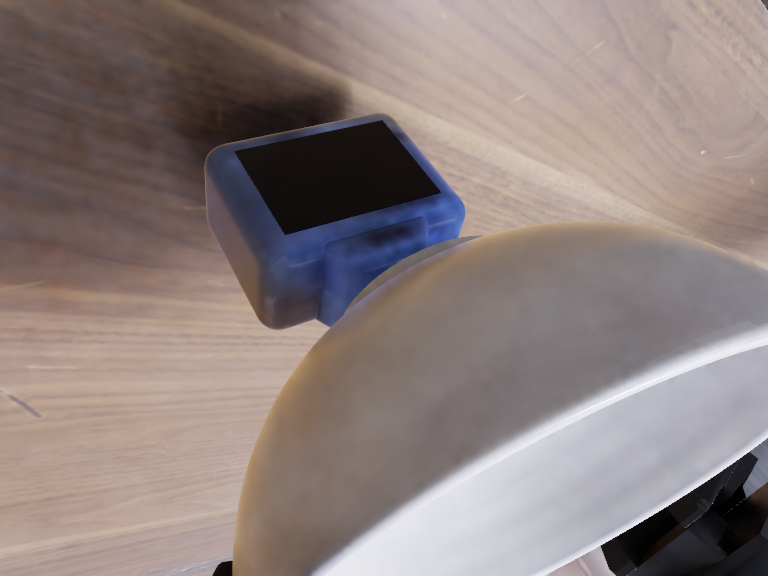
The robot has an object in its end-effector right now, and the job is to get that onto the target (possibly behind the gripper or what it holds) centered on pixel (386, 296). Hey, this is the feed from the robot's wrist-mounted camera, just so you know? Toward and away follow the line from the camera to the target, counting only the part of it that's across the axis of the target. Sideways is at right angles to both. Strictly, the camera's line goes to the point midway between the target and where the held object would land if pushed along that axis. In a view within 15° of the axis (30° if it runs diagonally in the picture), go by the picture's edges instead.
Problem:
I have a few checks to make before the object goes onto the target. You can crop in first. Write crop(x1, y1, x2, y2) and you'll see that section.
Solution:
crop(250, 106, 720, 576)
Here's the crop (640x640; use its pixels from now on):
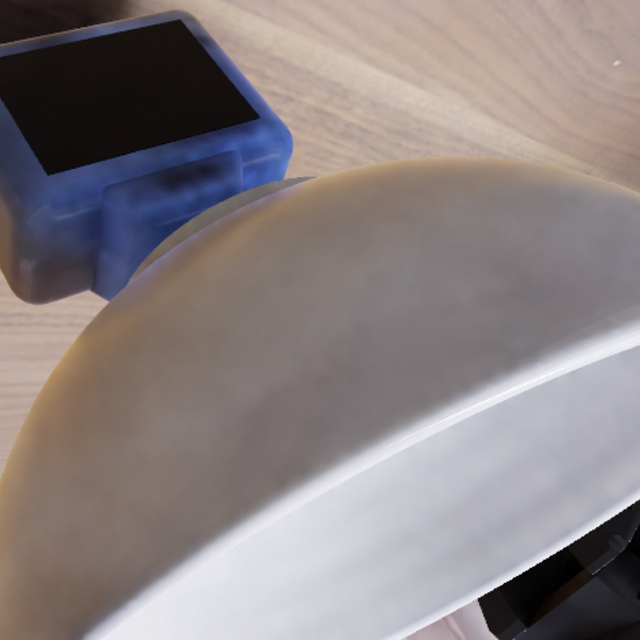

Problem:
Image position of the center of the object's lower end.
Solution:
(246,272)

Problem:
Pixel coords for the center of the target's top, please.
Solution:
(185,258)

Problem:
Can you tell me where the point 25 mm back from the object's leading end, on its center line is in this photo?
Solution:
(304,375)

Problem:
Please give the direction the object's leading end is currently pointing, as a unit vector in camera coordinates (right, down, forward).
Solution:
[-0.40, -0.76, 0.52]

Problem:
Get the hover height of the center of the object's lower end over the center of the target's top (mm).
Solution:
10.5

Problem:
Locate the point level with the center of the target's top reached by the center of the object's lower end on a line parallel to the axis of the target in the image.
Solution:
(220,235)

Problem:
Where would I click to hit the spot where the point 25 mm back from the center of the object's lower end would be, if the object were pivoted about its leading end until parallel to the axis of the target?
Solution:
(314,370)

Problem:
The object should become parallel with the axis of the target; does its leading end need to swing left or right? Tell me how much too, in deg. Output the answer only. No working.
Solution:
5° left

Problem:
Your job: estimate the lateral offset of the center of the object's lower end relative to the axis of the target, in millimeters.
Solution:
8.5
